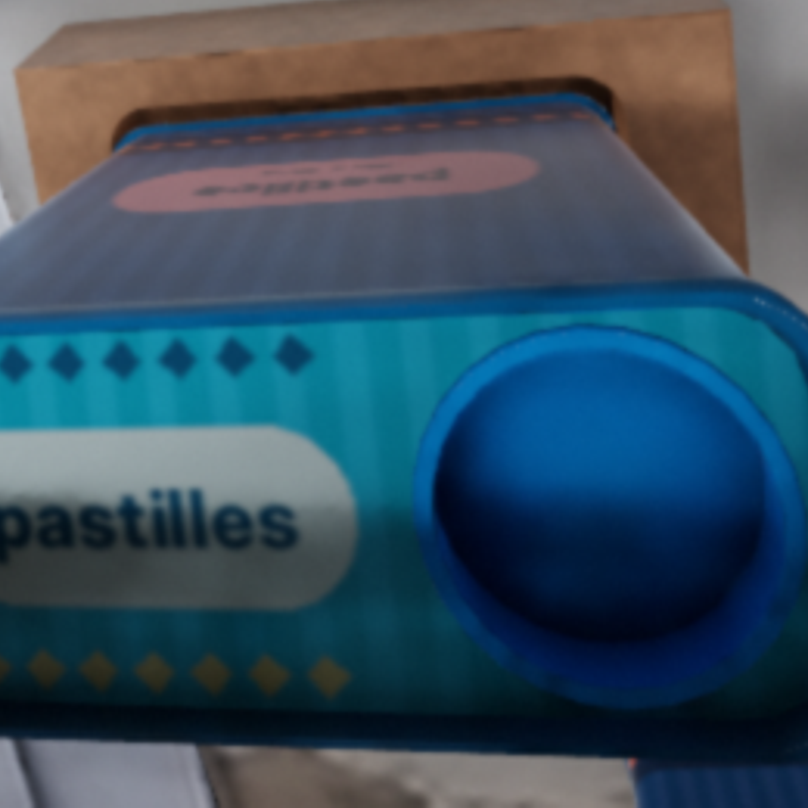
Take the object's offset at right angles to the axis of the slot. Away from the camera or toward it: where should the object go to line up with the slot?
Away from it

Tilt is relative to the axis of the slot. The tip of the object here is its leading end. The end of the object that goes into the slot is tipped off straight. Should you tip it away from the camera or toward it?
toward

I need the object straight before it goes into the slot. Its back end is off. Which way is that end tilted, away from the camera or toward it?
Toward the camera.

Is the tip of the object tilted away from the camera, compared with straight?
Yes
